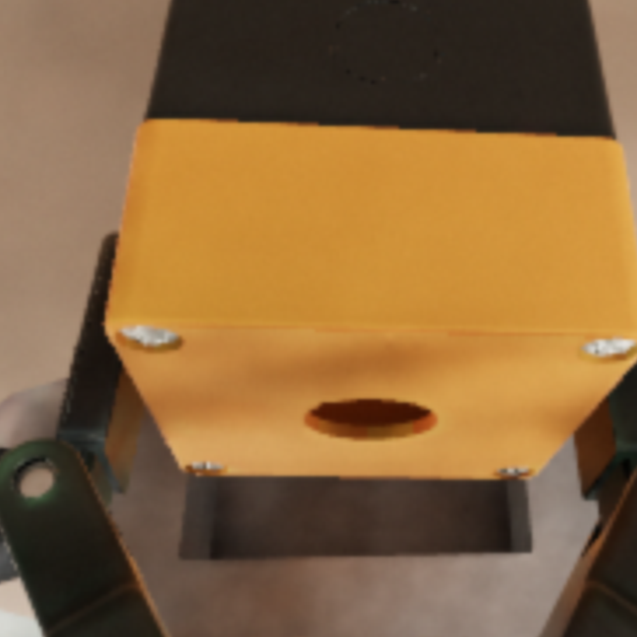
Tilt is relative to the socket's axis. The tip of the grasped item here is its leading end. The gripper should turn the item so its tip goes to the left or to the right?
So the tip goes to the right.
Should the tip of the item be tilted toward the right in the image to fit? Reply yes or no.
yes
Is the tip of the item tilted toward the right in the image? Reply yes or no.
no
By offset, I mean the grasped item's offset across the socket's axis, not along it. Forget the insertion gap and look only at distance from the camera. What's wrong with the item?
Too far from the camera.
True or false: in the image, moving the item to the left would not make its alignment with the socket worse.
True
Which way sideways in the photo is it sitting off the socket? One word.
right
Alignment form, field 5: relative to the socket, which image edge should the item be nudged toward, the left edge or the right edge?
Left edge
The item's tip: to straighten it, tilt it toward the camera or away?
Toward, by 6.5°.
